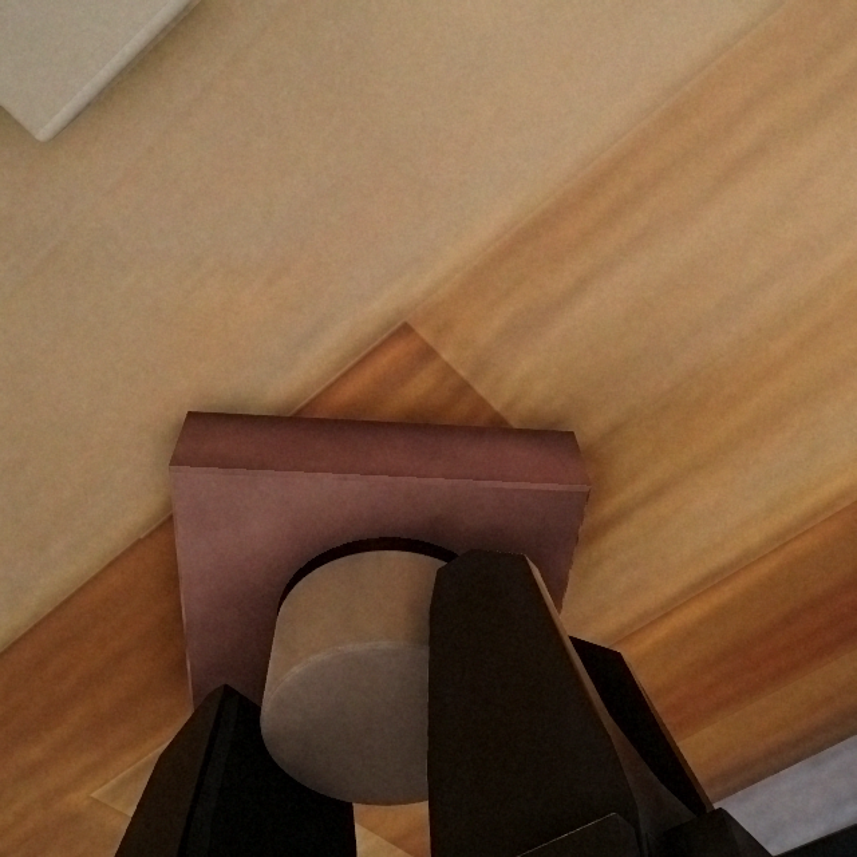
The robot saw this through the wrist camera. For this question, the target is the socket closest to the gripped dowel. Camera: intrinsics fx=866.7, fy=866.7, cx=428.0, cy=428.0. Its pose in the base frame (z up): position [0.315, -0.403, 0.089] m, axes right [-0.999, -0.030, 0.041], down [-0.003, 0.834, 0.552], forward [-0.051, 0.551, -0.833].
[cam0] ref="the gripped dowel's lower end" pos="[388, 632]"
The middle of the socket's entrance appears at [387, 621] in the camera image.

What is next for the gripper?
Move the gripped dowel 1.6 mm further from the camera. Then push it straight in.
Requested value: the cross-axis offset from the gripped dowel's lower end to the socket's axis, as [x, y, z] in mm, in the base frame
[0.1, 1.6, 0.0]
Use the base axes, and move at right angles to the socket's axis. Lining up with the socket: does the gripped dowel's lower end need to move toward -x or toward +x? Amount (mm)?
+x, 0.1 mm
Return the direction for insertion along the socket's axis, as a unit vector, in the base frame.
[0.00, 0.00, -1.00]
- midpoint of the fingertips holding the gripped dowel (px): [386, 668]
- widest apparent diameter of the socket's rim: 220 px
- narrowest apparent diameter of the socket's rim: 156 px
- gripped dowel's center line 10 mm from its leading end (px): [386, 698]
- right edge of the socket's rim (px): [497, 619]
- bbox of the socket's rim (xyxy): [276, 537, 496, 694]
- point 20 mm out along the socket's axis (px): [388, 759]
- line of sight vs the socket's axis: 46.0°
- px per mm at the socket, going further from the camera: 5.7
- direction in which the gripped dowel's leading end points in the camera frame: [-0.02, -0.54, 0.84]
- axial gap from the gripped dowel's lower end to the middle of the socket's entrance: 3.4 mm
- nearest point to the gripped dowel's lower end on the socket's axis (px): [387, 641]
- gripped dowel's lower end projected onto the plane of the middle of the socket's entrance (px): [388, 612]
